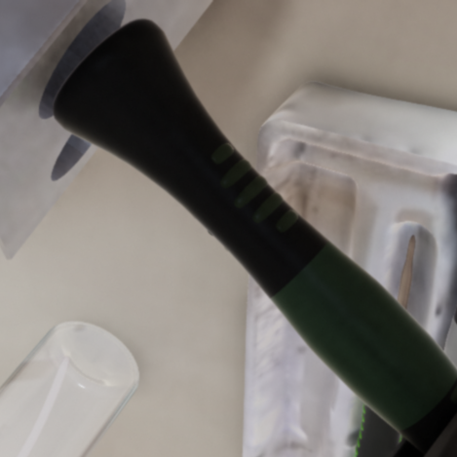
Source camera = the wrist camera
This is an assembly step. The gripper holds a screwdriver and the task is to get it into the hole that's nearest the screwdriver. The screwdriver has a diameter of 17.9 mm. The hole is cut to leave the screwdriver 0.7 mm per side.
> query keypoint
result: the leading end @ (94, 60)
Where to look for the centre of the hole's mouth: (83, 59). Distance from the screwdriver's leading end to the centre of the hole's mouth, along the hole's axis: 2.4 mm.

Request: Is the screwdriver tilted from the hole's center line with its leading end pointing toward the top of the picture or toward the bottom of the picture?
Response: up
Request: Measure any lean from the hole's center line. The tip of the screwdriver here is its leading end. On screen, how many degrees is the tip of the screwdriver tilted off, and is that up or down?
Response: 9°, up
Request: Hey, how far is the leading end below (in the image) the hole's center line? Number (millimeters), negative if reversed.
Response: -0.8
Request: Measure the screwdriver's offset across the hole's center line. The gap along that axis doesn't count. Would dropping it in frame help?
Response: Yes
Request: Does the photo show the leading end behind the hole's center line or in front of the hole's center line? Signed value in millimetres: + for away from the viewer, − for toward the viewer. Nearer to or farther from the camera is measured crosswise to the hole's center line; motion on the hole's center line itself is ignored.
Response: -5.6
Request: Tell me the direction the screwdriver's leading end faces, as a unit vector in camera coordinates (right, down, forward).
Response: [-0.69, -0.70, -0.20]
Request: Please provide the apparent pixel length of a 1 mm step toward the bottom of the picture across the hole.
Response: 7.5
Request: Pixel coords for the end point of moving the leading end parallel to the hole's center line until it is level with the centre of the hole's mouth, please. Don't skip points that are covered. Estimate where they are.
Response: (77, 48)
